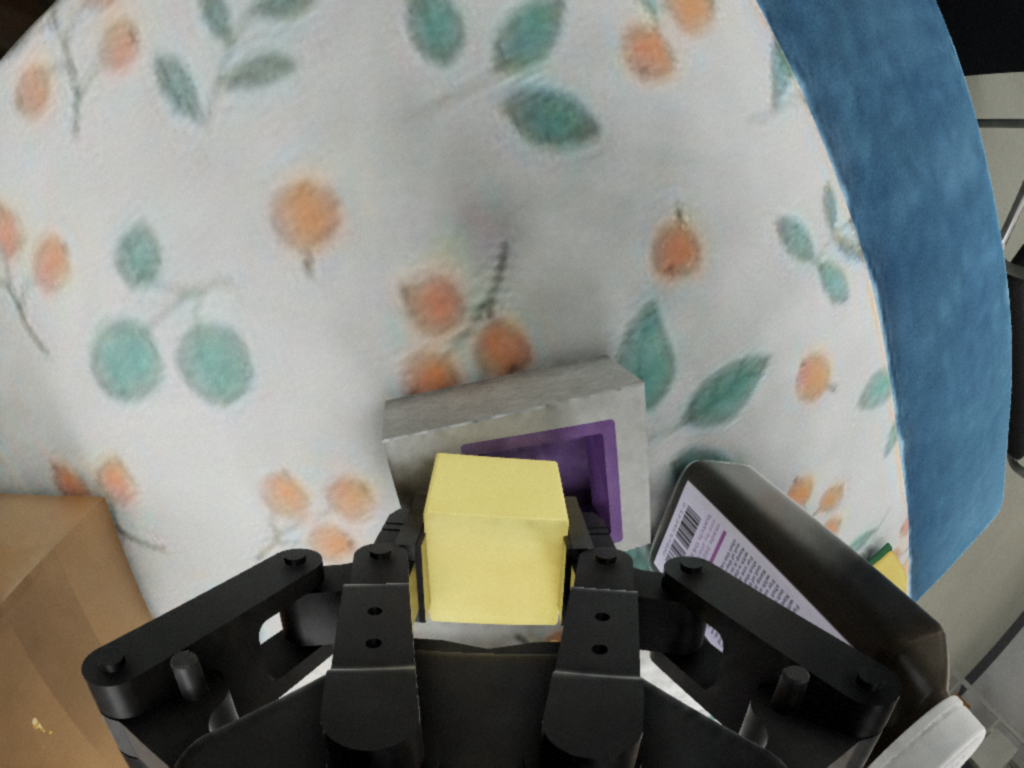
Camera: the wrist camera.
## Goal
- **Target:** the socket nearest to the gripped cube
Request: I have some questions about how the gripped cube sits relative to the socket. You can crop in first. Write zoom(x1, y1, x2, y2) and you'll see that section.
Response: zoom(270, 230, 680, 640)
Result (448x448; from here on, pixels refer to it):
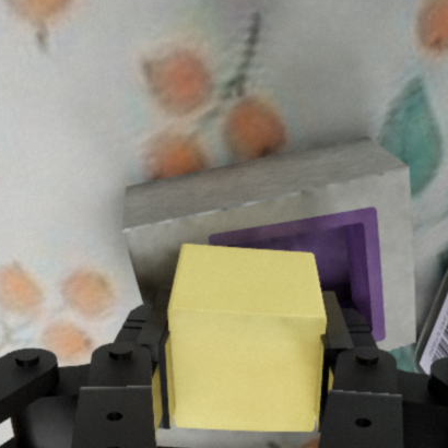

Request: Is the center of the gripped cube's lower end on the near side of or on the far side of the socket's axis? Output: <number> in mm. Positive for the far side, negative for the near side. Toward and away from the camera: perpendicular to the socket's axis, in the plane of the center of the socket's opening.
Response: -6.9

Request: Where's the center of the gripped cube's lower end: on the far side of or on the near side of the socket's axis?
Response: near side

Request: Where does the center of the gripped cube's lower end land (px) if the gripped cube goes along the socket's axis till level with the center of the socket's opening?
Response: [245, 297]

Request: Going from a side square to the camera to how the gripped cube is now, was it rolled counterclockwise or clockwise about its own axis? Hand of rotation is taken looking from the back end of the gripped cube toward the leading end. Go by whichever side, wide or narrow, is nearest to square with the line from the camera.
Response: counterclockwise

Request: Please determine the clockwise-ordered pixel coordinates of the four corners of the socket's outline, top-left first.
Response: [225, 247], [363, 215], [372, 331], [250, 363]

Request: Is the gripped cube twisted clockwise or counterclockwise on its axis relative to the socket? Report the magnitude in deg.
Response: 10° clockwise

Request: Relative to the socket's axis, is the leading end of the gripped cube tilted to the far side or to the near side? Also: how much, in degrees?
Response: 5° to the far side

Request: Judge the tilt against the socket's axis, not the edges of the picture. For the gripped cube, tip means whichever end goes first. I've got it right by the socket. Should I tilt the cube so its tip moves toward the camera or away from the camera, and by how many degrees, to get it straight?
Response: Tip toward the camera, 5°

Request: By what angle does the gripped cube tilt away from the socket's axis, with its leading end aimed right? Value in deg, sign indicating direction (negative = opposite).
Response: 10

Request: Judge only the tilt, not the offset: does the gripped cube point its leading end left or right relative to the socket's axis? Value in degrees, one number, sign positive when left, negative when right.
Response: -10

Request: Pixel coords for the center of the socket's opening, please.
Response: [305, 293]

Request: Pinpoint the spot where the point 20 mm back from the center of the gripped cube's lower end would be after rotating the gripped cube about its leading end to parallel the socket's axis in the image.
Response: [261, 345]

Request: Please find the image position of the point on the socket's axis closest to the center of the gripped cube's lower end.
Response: [308, 300]

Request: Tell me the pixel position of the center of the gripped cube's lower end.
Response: [247, 304]

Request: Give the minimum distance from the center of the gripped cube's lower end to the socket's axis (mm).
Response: 18.0
